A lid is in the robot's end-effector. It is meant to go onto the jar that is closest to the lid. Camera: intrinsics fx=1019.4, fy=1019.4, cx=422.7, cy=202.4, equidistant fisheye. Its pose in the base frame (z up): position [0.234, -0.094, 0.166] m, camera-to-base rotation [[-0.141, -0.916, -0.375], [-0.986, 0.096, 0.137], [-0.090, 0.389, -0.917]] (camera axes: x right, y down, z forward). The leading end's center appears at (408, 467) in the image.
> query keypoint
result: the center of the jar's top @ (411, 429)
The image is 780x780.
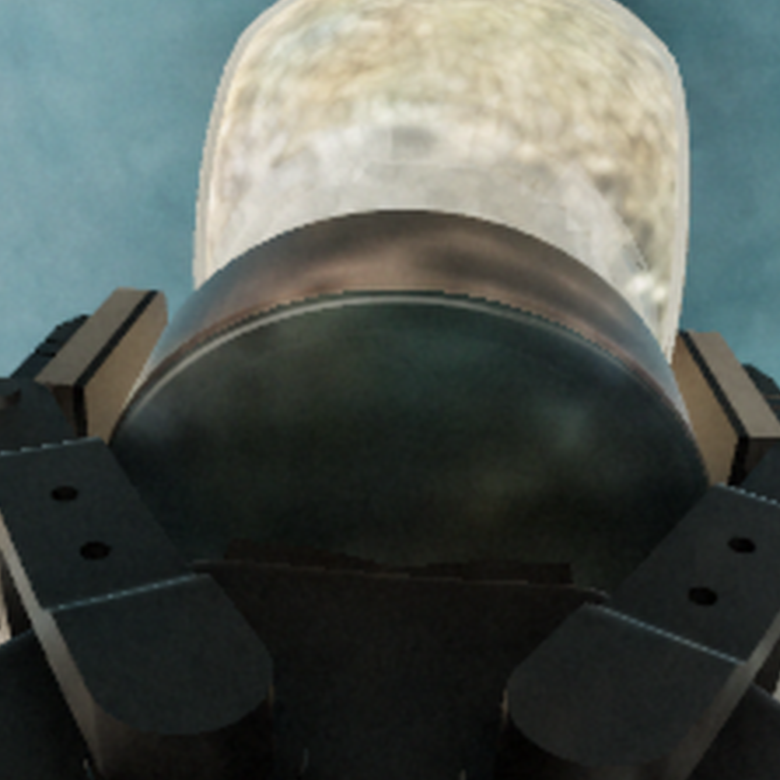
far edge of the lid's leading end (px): (376, 659)
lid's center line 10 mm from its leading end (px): (405, 518)
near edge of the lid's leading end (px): (450, 209)
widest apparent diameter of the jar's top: 491 px
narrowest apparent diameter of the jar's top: 397 px
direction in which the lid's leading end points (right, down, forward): [0.02, -0.33, 0.94]
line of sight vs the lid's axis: 34°
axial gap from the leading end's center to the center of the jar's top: 5.7 mm
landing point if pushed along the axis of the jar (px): (413, 439)
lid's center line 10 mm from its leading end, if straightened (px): (399, 522)
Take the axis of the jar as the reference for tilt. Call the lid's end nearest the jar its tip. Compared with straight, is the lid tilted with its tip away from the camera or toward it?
It's tilted with its tip away from the camera.
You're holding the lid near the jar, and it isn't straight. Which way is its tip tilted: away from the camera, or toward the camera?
away
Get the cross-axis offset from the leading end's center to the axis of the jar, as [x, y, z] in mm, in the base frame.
[1.4, -0.1, 0.0]
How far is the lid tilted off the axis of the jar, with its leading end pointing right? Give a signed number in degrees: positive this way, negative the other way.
-3
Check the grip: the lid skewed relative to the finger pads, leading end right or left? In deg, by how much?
0°
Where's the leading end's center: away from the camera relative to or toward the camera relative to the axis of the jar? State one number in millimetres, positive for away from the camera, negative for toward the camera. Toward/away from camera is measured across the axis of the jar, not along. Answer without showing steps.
1.4
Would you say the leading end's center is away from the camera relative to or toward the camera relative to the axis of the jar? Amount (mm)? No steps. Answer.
1.4 mm away
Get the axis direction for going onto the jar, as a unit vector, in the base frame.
[0.00, 0.00, -1.00]
